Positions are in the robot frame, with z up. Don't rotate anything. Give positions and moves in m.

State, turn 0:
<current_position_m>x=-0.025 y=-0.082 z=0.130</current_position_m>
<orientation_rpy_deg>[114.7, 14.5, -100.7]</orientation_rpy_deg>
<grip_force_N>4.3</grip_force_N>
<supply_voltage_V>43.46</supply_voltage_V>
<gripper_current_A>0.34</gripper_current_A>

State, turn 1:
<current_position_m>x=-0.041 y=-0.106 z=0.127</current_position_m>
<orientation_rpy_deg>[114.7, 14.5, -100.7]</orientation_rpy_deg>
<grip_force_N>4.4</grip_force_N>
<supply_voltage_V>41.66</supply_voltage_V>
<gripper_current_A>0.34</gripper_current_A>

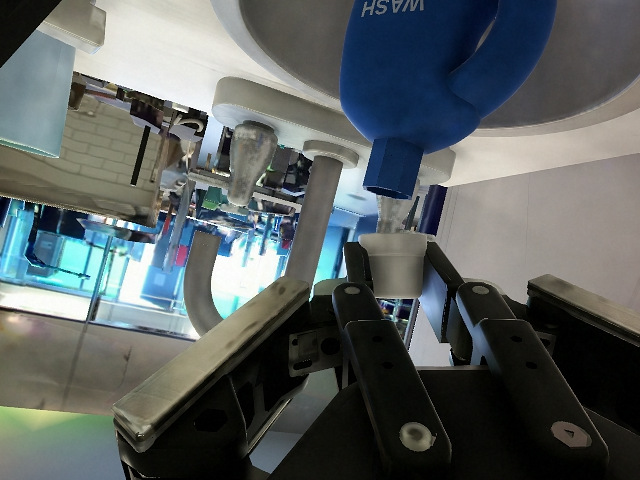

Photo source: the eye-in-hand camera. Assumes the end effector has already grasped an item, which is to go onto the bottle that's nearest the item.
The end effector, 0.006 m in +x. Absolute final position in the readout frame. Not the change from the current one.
x=-0.035 y=-0.106 z=0.127
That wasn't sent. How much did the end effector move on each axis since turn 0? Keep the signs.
x=-0.016 y=-0.024 z=-0.003
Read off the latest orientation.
[114.7, 14.5, -100.7]
